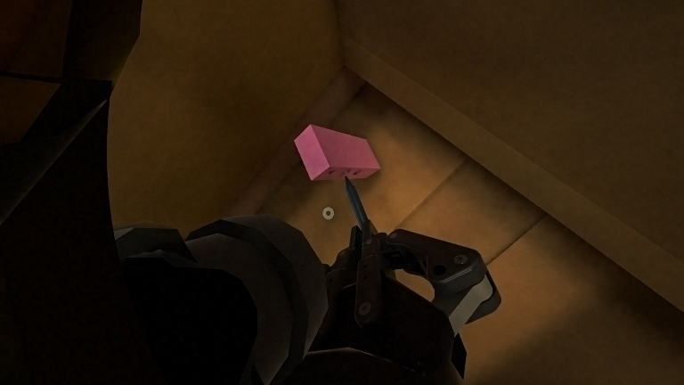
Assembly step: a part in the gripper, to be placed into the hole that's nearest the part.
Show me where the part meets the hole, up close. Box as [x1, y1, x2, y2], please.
[310, 130, 410, 230]
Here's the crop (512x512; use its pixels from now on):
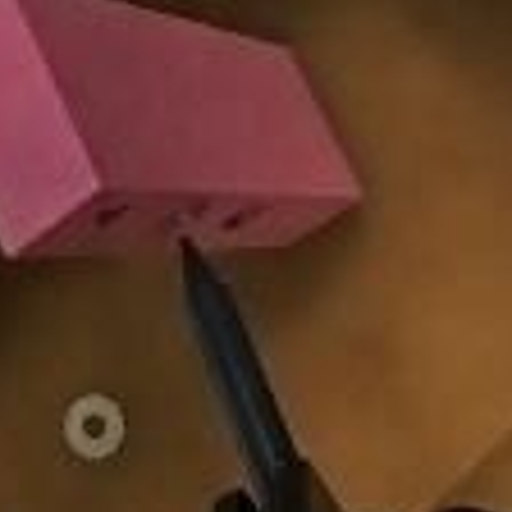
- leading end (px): (183,237)
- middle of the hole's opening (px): (182,217)
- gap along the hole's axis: 5.3 mm
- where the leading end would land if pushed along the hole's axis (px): (172,215)
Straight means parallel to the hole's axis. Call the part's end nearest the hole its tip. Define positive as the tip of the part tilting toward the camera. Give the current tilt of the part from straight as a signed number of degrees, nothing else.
-13
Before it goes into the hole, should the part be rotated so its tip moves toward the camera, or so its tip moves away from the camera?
It should be rotated so its tip moves toward the camera.
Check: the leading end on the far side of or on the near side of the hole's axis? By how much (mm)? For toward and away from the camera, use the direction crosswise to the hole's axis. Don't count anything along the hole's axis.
Unclear from this view: probably between 10.0 mm to the near side and 5.0 mm to the far side. I'd look again from closer, or from another side.
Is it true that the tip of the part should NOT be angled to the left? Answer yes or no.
no
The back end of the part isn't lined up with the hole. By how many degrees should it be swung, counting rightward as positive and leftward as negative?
+3°
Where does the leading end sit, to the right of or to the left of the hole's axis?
left
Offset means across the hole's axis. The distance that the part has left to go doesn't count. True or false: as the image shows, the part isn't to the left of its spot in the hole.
False
